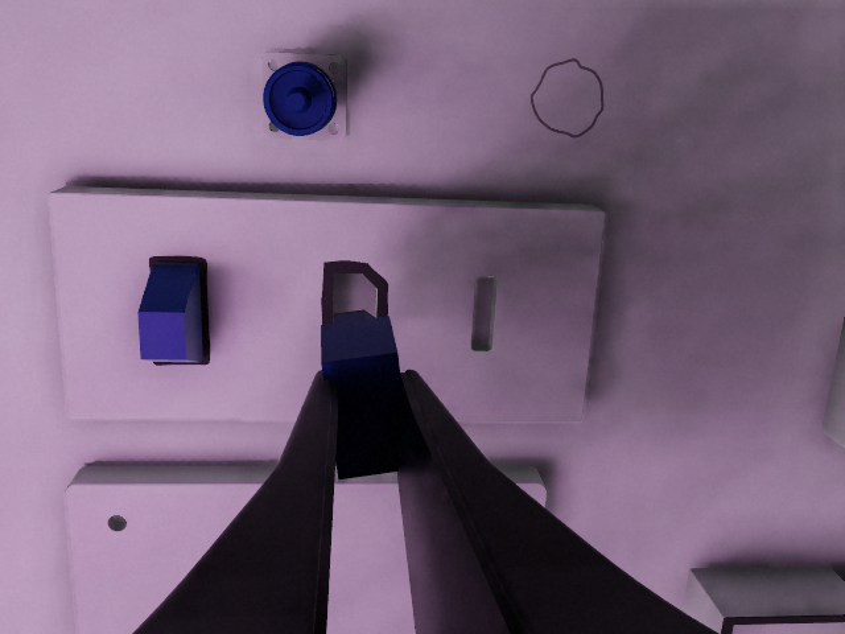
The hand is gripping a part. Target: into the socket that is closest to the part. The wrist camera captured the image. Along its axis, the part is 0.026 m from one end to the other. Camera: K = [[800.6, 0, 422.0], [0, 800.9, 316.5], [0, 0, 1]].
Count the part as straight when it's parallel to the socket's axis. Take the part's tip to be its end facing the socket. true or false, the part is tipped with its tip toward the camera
true
